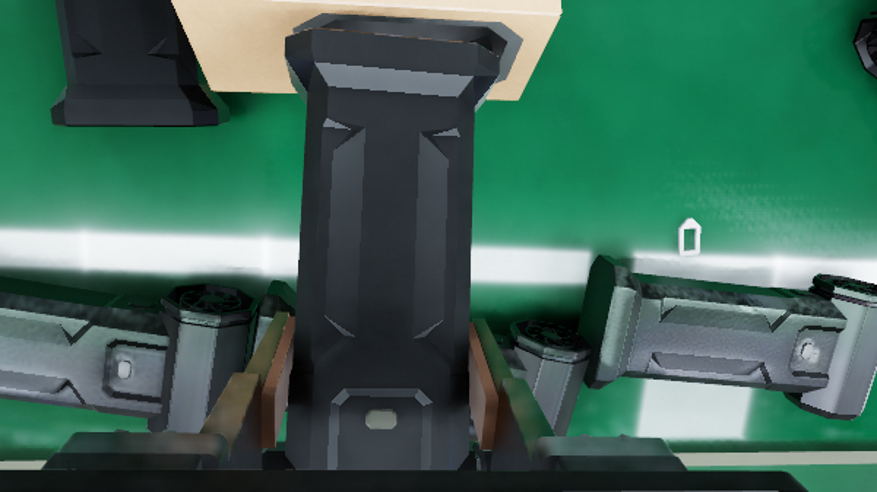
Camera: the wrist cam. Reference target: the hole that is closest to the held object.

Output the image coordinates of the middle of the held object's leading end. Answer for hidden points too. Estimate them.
[393, 60]
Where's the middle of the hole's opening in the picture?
[408, 56]
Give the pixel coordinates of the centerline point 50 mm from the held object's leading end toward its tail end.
[386, 219]
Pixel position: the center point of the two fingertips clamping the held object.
[381, 340]
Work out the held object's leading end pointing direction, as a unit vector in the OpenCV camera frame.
[0.03, -0.99, 0.11]
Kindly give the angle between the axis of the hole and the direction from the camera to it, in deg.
58°
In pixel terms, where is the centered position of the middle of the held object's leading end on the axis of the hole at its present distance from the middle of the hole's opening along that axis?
[409, 91]
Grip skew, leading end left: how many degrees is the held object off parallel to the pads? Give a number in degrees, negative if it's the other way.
0
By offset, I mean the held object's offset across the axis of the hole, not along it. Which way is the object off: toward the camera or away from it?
Toward the camera, 19.4 mm.
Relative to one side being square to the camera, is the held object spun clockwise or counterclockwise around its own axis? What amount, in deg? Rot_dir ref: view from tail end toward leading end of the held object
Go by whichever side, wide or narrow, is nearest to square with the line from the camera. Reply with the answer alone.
Clockwise, 2°
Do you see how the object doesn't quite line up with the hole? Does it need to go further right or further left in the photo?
It needs to go further right.
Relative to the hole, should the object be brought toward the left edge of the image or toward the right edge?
It should be brought toward the right edge.
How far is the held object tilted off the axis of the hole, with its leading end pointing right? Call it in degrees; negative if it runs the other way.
4
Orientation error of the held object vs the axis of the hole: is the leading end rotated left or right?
Right
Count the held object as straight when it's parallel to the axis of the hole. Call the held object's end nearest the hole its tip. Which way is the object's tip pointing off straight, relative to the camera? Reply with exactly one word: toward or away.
toward
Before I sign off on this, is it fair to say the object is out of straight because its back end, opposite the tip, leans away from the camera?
Yes
